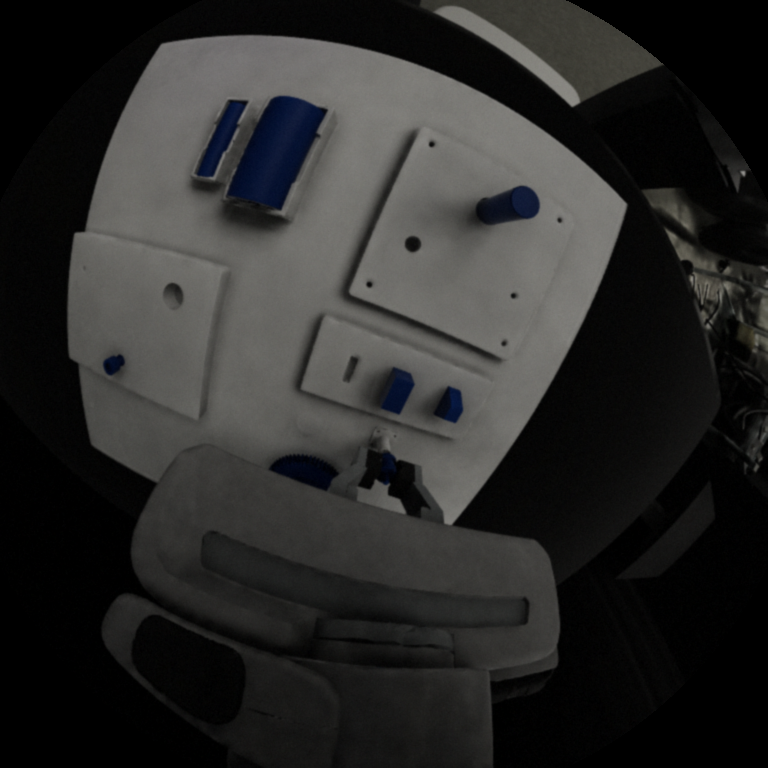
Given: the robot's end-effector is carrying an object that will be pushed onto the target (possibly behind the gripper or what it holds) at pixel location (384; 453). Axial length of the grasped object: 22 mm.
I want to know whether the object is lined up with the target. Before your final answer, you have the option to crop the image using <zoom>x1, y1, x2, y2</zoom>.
<zoom>340, 410, 440, 510</zoom>
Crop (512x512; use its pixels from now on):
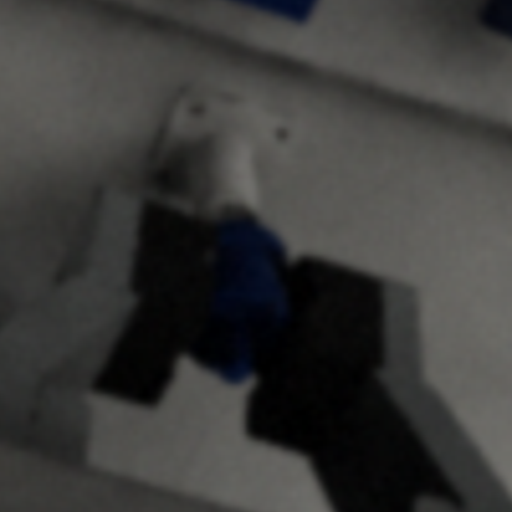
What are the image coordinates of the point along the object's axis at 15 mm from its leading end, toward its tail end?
(234, 337)
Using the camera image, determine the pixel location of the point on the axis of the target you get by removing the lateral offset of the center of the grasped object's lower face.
(232, 275)
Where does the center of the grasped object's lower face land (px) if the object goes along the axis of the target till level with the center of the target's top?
(227, 209)
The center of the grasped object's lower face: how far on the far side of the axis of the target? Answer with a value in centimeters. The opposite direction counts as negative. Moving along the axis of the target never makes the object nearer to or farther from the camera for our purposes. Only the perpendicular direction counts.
-0.2
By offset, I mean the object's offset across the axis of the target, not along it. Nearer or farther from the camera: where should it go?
farther
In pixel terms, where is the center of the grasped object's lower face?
(233, 262)
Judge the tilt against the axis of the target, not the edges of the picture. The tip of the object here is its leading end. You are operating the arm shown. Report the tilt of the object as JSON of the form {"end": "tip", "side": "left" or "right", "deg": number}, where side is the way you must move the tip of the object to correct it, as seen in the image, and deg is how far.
{"end": "tip", "side": "left", "deg": 2.6}
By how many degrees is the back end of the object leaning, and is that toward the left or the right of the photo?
2.6°, toward the left.
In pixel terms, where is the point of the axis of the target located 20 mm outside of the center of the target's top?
(236, 324)
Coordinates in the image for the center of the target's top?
(226, 221)
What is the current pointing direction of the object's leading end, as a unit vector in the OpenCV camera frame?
[-0.01, -0.35, 0.94]
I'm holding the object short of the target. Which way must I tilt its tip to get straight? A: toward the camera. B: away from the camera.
A
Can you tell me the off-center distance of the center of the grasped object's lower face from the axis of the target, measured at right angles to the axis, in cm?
0.2 cm
